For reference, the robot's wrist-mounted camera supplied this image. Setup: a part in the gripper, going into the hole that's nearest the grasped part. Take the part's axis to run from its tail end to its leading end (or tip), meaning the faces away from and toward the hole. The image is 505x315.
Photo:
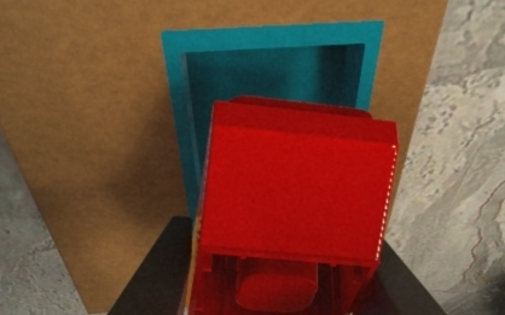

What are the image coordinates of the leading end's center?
(276, 193)

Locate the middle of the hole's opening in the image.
(272, 154)

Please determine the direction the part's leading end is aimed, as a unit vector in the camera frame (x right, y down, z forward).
[-0.01, -0.82, 0.57]

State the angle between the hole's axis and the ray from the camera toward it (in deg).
54.8°

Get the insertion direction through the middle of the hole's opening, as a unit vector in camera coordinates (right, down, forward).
[-0.10, -0.84, 0.54]

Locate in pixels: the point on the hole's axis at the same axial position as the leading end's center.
(276, 192)

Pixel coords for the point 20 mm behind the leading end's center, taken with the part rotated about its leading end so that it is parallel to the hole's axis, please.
(285, 280)

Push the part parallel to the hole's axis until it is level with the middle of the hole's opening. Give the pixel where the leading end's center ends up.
(272, 155)

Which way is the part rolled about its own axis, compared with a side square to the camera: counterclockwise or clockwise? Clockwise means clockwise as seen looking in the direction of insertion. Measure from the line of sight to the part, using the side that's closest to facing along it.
clockwise

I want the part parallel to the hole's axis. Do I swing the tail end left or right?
right

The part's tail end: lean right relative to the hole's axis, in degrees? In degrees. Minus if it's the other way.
-5.1

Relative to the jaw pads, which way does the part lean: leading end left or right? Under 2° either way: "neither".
neither

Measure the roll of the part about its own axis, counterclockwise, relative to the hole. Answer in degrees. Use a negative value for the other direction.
-8.8

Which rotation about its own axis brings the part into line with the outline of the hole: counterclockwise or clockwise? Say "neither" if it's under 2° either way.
counterclockwise

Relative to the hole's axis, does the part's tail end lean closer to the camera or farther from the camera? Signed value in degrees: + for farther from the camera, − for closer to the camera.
-2.5
